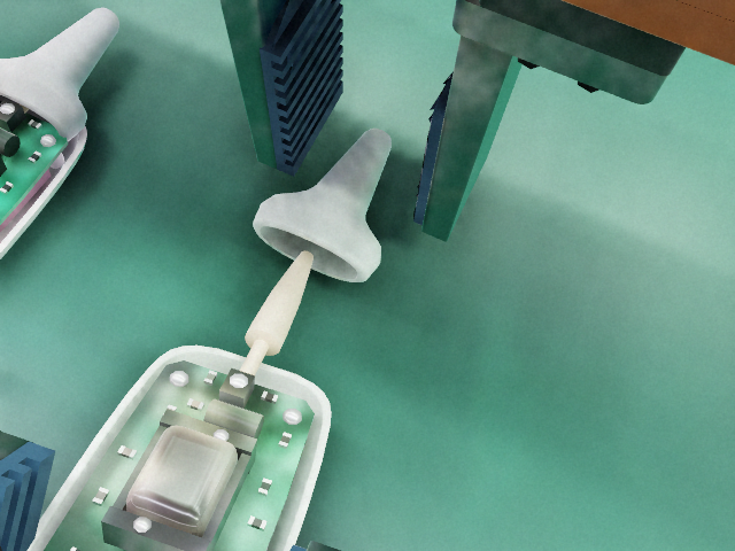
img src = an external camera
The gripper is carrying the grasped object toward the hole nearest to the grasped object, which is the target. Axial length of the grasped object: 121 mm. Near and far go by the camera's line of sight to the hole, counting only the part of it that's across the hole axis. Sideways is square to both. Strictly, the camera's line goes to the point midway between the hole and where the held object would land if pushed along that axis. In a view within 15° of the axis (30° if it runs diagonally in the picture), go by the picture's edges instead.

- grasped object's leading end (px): (307,256)
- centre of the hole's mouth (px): (308,252)
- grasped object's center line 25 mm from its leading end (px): (261,344)
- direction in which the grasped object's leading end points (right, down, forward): [0.27, -0.64, 0.72]
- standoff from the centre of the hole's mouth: 1 mm
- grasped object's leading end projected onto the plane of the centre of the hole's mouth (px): (310,250)
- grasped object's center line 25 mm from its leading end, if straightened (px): (243,358)
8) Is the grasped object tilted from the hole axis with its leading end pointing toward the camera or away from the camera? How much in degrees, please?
away, 18°
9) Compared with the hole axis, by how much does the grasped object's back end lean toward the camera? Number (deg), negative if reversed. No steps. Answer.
18
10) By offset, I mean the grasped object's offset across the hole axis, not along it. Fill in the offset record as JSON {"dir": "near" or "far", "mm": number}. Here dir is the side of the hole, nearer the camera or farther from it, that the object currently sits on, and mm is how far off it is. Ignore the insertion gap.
{"dir": "near", "mm": 1}
